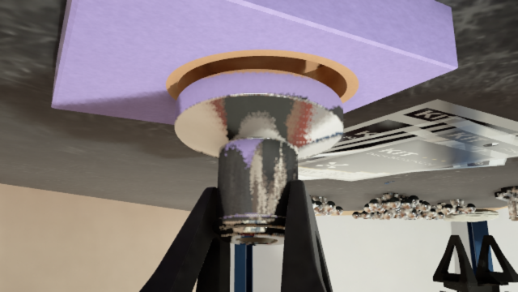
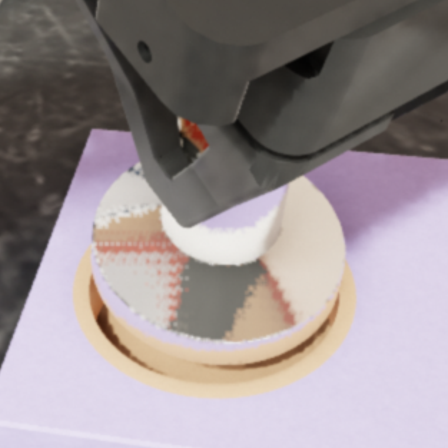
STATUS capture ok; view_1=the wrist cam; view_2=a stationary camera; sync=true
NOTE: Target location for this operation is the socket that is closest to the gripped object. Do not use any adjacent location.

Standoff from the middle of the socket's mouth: 7.4 mm
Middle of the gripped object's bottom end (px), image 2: [215, 257]
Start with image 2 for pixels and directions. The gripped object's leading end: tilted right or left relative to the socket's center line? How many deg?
4° left
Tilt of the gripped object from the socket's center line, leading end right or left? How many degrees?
4° left
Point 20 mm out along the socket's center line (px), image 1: [262, 149]
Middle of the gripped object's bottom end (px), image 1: [259, 113]
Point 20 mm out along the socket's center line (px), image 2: [213, 220]
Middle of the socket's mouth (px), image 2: [213, 284]
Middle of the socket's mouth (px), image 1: [262, 92]
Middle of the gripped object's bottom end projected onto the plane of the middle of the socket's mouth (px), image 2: [215, 280]
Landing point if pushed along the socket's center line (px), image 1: [259, 93]
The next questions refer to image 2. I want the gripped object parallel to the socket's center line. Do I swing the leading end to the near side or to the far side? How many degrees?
8° to the near side
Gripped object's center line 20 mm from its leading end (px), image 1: [258, 169]
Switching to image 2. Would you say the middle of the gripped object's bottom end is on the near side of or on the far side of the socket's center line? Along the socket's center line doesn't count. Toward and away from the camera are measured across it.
Far side
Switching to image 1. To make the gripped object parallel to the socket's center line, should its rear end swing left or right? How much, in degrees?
1° right
